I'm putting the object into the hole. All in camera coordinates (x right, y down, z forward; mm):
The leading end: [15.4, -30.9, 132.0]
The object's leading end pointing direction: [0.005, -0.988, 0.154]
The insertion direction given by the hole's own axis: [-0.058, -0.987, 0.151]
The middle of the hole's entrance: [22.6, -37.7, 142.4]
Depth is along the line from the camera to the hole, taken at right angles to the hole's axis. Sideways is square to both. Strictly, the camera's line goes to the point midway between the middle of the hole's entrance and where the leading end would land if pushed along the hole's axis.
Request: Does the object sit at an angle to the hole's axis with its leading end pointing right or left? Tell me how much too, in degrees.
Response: right, 3.5 degrees
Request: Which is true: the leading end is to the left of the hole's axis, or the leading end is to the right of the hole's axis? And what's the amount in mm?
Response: left, 6.1 mm
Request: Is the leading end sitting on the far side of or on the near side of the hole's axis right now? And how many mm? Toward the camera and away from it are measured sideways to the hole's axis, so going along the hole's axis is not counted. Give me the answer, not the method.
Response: near side, 10.5 mm
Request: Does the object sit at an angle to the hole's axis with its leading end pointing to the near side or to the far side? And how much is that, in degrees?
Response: far side, 0.8 degrees
